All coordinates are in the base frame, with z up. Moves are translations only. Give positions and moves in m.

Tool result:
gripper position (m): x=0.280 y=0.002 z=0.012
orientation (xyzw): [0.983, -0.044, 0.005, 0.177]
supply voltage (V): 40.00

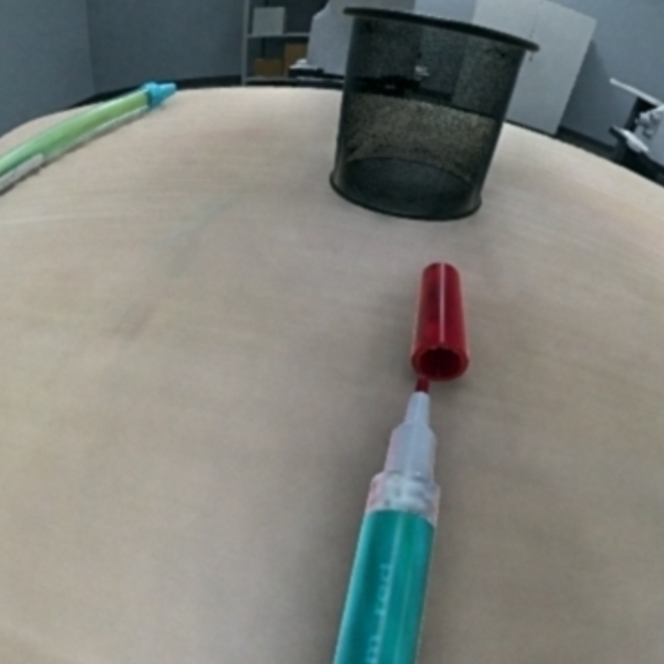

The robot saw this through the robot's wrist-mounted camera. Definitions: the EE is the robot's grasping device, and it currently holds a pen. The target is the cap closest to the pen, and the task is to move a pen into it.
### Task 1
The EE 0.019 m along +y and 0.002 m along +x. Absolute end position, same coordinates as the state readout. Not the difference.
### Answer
x=0.282 y=0.021 z=0.012
